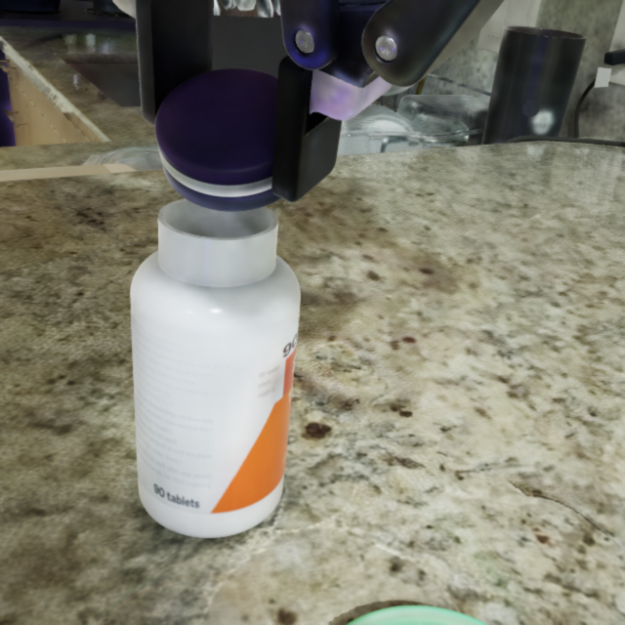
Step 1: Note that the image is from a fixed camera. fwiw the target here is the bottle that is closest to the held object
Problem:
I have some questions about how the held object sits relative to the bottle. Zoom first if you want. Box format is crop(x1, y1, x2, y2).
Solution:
crop(170, 80, 430, 340)
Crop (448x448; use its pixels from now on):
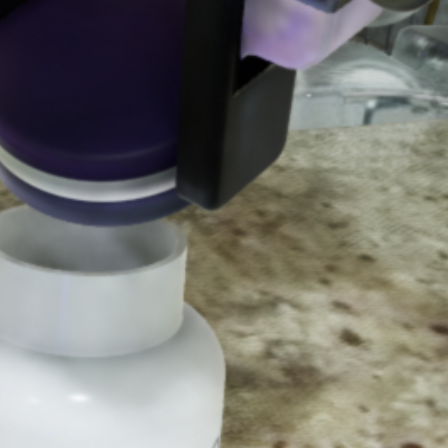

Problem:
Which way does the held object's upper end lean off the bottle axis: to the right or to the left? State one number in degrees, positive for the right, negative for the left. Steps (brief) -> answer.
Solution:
Lower end at [114, 131]
10 mm back along its center line: [109, 84]
If it were straight, that would be at [117, 68]
The difference has a component of 7.8 px to the left
At about 6.57 px/mm, that's 7.8 / 6.57 = 1.2 mm
Its upper end leans asin(1.2 / 10) = 7° that way, so its lower end points to the right
Answer: -7

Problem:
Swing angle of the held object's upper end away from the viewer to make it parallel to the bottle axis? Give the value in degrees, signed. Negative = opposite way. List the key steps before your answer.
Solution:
If it were straight, the held object would be seen about 74° from end-on
It's seen about 45° from end-on
Its upper end leans 74 - 45 = 29° toward the viewer, so its lower end points away from the viewer
Answer: 29
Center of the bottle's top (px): [84, 235]
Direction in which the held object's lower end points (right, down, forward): [-0.01, 0.53, 0.85]
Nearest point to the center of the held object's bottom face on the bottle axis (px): [87, 130]
